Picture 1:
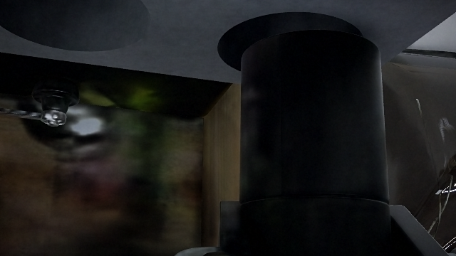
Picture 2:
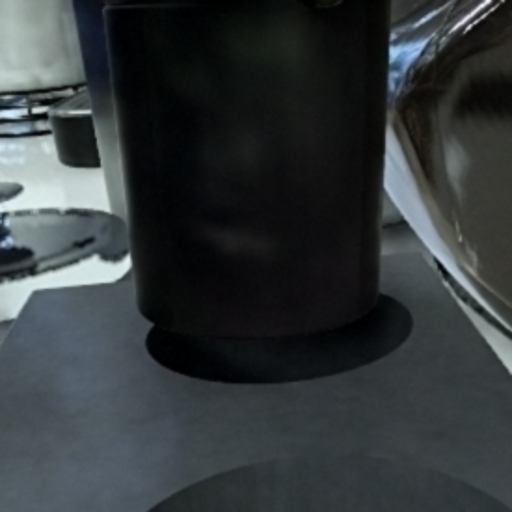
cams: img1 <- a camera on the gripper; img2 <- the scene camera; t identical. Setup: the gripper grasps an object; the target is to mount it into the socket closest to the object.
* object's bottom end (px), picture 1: (309, 58)
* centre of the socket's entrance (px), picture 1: (289, 49)
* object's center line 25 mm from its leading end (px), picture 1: (311, 135)
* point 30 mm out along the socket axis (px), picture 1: (292, 139)
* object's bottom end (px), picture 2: (256, 296)
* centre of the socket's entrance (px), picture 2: (277, 326)
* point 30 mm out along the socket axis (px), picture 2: (263, 145)
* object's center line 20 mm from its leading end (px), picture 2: (252, 180)
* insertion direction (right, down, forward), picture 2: [0.10, 0.86, 0.50]
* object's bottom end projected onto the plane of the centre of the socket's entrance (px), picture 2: (258, 317)
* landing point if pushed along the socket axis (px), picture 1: (309, 47)

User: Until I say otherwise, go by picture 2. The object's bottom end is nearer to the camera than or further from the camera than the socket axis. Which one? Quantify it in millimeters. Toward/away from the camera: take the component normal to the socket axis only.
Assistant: 5.2 mm further

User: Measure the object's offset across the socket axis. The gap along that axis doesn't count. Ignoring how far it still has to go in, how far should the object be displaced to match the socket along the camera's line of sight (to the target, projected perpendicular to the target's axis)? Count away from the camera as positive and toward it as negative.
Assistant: -5.2 mm

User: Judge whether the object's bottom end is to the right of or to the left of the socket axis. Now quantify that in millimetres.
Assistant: 3.2 mm left

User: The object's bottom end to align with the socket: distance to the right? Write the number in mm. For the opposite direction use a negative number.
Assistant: +3.2

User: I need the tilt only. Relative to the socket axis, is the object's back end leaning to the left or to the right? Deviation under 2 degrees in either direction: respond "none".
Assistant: right

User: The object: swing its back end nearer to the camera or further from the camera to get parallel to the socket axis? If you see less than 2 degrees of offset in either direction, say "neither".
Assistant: neither

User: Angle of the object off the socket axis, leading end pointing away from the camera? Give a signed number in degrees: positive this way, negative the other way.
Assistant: -1

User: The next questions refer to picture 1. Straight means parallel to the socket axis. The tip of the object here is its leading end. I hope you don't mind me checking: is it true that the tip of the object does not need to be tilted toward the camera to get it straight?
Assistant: Yes

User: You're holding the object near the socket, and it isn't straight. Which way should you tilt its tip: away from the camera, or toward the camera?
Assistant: away
